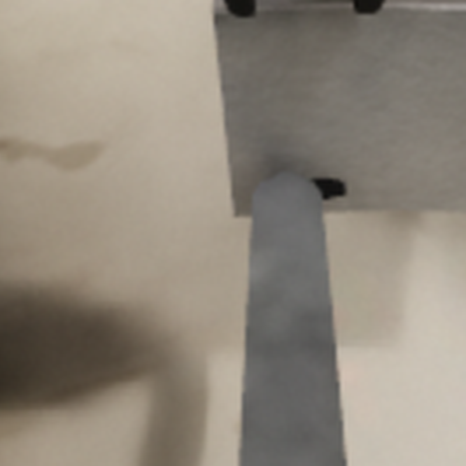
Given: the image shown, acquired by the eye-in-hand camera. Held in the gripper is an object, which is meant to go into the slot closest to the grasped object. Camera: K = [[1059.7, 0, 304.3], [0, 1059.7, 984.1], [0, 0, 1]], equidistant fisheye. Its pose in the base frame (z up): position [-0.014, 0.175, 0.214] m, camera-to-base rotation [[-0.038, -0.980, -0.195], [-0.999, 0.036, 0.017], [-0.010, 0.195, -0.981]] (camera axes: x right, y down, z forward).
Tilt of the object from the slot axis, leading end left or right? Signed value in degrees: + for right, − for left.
0

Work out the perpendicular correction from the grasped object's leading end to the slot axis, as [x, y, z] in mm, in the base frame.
[-1.2, -3.6, -2.6]

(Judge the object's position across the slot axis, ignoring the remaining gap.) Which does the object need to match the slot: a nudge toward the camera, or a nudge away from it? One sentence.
It needs a nudge away from the camera.

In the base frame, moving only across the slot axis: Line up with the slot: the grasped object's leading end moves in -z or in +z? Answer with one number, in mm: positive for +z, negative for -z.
-3

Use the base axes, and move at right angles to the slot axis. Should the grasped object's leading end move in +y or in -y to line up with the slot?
-y

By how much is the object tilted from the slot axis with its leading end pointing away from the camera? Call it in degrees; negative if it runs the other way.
-2

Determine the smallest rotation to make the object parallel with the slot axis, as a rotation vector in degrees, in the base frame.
[0, 2, 0]

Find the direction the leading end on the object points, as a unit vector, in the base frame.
[0.93, -0.01, -0.38]

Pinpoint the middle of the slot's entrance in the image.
(308, 189)

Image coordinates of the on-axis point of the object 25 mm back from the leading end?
(288, 268)

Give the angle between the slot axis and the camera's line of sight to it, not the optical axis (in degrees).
34

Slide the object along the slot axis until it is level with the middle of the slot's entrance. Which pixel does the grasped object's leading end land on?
(286, 177)

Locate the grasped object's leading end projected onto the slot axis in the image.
(309, 192)

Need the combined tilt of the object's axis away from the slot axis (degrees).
2
